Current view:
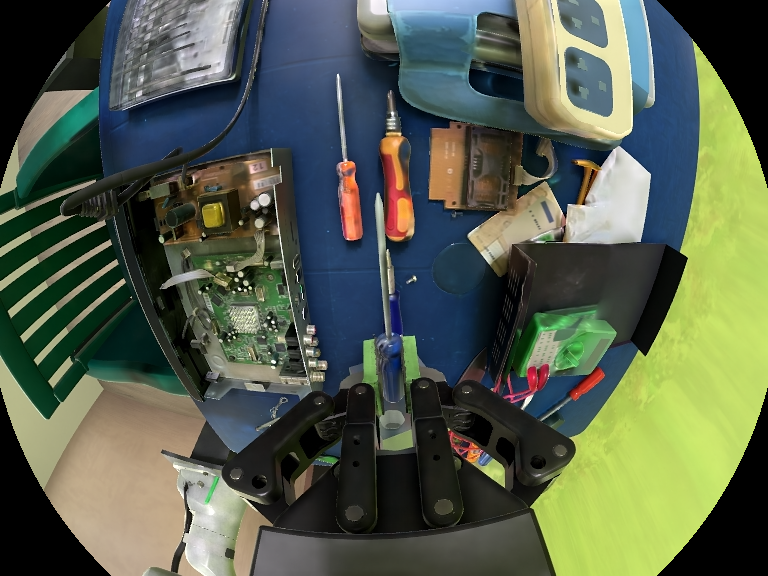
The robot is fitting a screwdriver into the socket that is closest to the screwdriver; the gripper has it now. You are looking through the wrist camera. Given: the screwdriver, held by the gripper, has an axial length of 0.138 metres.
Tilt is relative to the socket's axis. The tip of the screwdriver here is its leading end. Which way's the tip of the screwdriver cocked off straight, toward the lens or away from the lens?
Away

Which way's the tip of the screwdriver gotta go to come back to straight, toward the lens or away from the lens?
Toward

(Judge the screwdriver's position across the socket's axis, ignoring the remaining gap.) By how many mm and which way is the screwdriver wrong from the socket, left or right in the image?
2 mm right

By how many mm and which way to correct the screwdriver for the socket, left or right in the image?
2 mm left

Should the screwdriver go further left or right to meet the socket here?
left
